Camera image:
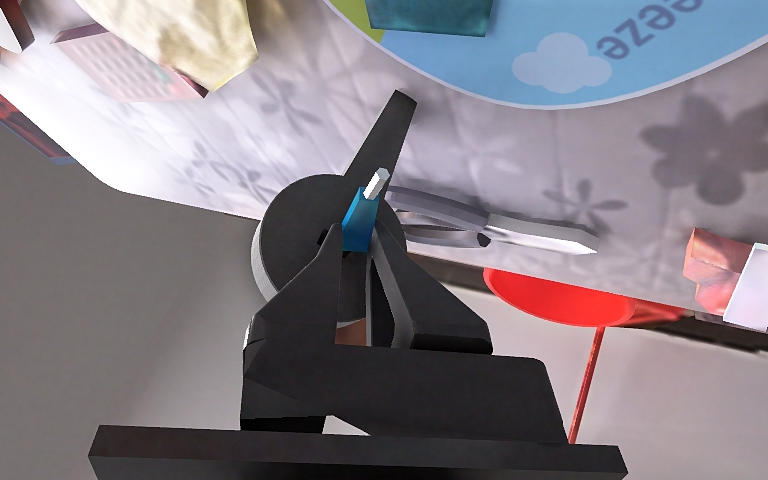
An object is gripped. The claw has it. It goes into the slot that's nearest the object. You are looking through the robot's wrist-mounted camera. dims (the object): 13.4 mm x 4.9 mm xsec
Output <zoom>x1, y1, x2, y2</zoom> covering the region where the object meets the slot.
<zoom>290, 150, 450, 310</zoom>
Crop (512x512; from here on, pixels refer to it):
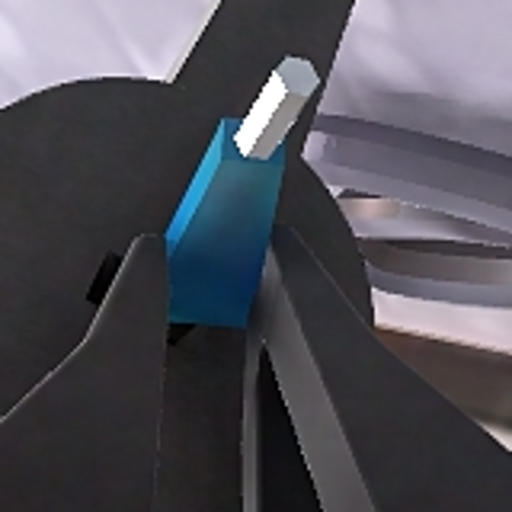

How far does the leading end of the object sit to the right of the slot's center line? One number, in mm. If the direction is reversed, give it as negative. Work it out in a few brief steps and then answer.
Leading end at [196, 307], slot at [152, 303]
Gap along the axis ≈ 9.9 mm
Pushed straight in, it lands at [171, 329]
Its miss has a component of 19.5 px right
Scale that way ≈ 7.66 px/mm
Offset = 19.5 / 7.66 = 2.5 mm
So: 2.5

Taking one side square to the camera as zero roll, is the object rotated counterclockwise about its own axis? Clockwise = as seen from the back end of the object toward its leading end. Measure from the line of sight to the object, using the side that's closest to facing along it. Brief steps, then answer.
Across its leading end, its midline runs from [140, 300] to [250, 315]
Square to the camera, that would run from [143, 288] to [248, 327]
So it's rolled about 14° counterclockwise
So: yes

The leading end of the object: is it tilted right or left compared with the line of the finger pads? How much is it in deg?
left, 2 degrees

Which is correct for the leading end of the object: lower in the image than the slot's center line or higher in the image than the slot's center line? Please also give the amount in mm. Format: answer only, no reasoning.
lower, 3.1 mm

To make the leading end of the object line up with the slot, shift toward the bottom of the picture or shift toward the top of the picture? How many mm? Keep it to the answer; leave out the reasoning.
up, 3.1 mm

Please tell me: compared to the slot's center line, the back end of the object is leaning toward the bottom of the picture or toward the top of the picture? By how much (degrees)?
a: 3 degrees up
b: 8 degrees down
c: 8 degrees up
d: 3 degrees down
c

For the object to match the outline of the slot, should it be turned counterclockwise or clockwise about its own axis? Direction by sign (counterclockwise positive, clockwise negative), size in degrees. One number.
-17

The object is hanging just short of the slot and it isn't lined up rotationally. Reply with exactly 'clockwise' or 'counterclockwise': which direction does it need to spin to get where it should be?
clockwise

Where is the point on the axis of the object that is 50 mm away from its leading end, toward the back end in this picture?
[279, 88]

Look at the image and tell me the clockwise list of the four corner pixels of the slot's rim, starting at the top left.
[108, 249], [217, 308], [196, 357], [84, 298]

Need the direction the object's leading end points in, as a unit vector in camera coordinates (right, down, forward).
[-0.21, 0.43, 0.88]
